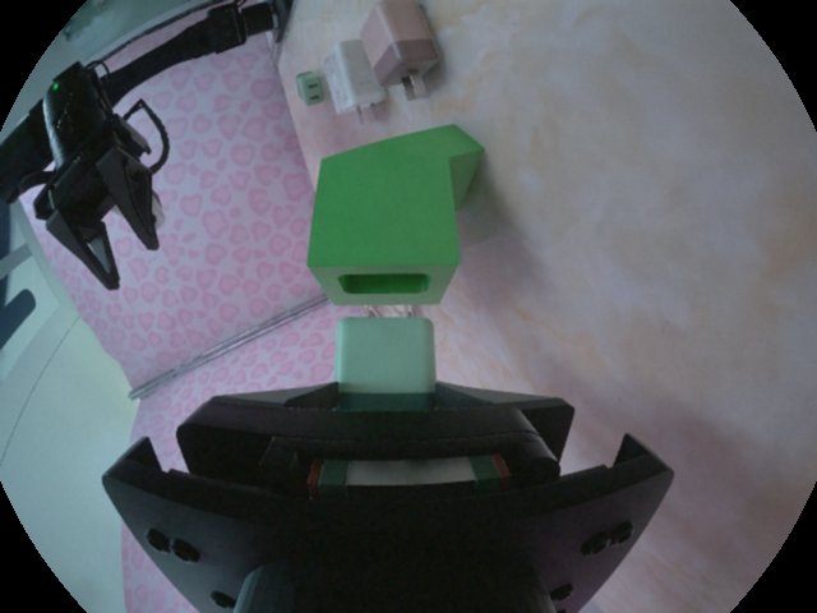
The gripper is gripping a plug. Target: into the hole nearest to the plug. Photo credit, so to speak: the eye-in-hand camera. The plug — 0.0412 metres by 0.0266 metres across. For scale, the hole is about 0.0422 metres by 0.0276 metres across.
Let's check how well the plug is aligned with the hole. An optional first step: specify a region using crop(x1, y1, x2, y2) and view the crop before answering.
crop(270, 230, 460, 420)
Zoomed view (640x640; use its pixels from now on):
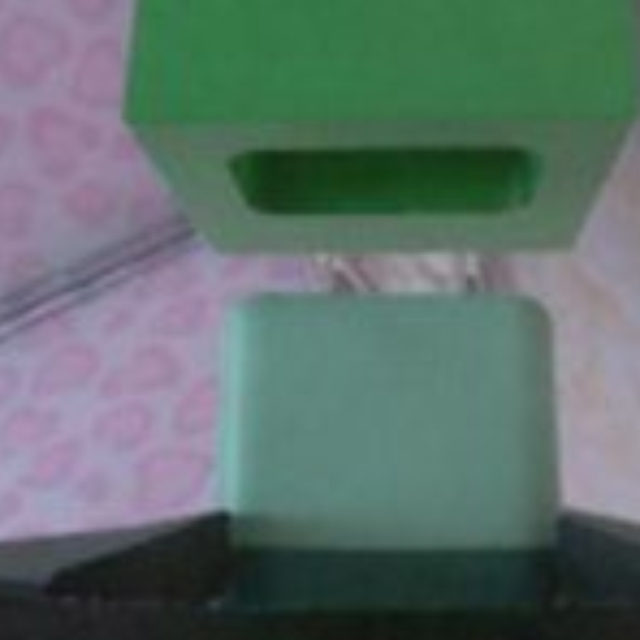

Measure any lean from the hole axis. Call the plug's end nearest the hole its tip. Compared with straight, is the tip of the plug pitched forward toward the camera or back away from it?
The tip is pitched back away from the camera.

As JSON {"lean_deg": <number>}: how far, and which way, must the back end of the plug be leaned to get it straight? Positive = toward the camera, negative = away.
{"lean_deg": -7}

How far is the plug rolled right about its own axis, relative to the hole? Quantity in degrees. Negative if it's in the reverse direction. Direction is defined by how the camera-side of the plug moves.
2

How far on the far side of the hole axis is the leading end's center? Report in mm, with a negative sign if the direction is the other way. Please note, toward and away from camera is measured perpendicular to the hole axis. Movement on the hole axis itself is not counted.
-1.6

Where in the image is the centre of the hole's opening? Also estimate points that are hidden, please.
[387, 184]

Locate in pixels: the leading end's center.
[388, 321]

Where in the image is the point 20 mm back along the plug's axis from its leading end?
[388, 469]

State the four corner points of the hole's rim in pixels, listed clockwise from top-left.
[219, 150], [550, 146], [528, 213], [252, 216]

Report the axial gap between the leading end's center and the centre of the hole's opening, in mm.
19.9

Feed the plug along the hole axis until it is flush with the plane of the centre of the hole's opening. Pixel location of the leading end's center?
[387, 180]
